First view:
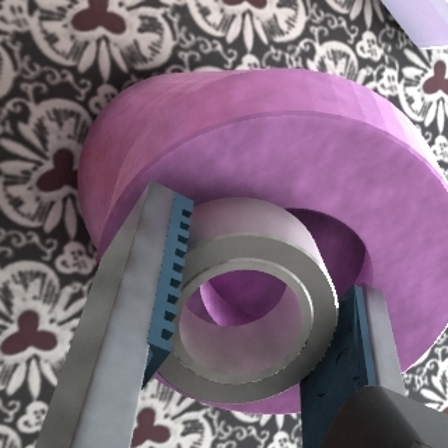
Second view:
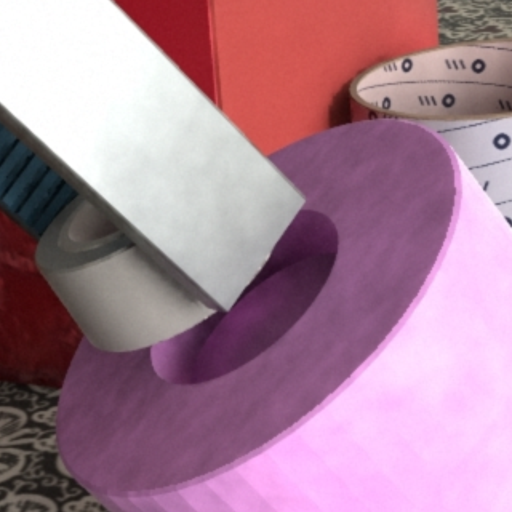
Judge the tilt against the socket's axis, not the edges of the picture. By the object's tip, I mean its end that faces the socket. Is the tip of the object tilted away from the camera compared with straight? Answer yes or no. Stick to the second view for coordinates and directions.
no

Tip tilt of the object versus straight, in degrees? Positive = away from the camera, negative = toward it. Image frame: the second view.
-3°

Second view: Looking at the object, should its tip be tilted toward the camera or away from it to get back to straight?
away

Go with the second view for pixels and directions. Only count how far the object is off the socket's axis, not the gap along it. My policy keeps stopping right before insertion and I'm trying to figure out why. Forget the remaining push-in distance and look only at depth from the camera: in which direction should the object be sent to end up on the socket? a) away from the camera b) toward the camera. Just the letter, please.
b

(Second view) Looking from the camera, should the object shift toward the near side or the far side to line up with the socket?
Near side

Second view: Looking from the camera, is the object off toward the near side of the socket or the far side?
Far side

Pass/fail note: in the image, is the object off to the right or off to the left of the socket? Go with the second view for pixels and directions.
Off to the left

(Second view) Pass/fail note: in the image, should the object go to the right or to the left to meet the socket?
To the right

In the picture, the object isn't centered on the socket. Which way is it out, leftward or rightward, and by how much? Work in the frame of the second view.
Leftward, 6.2 mm

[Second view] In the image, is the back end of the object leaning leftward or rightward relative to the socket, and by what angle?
Rightward, 9°

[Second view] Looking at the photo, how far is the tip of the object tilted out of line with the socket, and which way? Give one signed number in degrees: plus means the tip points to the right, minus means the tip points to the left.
-9°

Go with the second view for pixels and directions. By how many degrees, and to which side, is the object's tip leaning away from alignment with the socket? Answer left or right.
9 degrees, left
